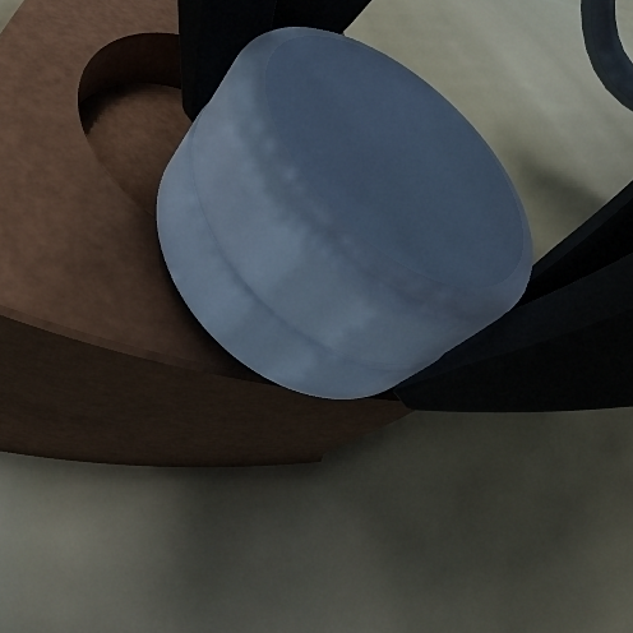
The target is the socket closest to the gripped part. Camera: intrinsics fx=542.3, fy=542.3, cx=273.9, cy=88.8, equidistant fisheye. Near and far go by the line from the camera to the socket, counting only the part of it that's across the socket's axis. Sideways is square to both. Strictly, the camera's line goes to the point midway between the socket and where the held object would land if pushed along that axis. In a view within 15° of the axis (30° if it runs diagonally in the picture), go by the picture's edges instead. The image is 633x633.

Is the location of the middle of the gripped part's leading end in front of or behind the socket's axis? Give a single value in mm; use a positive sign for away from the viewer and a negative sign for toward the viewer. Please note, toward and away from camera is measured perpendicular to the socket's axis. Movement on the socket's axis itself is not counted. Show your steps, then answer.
Leading end at [308, 248], socket at [218, 127]
Gap along the axis ≈ 2.7 mm
Pushed straight in, it lands at [297, 259]
Its miss has a component of 56.6 px toward the viewer
Scale that way ≈ 4.7 px/mm
Offset = 56.6 / 4.7 = 12.0 mm
Final answer: -12.0

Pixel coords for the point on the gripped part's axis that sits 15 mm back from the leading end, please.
[380, 175]

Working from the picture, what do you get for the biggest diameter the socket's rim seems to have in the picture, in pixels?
289

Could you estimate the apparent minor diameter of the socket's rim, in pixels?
182

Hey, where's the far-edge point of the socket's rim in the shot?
[273, 76]

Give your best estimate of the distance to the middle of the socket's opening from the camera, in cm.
8.1 cm

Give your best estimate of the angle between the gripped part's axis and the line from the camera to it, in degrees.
49

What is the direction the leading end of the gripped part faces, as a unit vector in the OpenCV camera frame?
[-0.50, 0.70, 0.51]

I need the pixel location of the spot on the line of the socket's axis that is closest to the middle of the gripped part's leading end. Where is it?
[226, 114]
